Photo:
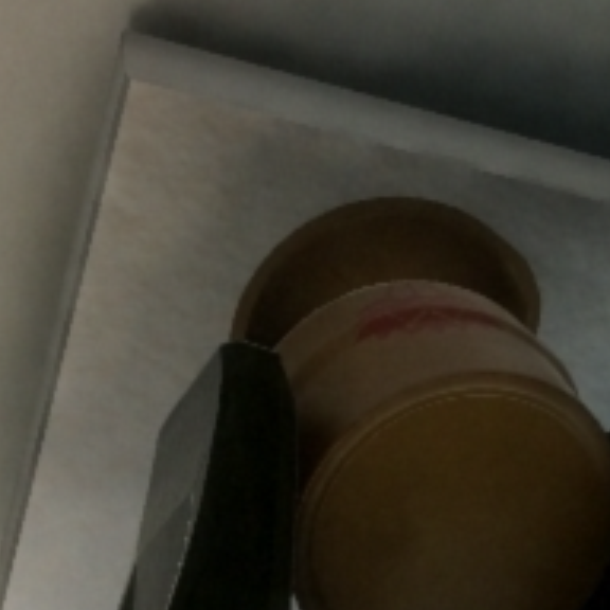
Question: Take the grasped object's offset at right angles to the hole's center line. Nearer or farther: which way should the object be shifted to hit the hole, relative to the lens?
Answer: Farther
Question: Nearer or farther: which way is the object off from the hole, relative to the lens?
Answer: Nearer
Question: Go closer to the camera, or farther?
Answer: Farther.
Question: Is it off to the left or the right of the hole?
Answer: left
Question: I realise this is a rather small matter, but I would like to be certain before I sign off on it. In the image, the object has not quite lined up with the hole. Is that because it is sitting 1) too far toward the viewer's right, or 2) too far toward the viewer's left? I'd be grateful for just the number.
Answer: 2
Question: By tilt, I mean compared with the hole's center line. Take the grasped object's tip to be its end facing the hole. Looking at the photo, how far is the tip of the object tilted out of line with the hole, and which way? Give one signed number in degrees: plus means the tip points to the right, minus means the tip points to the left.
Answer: -5°
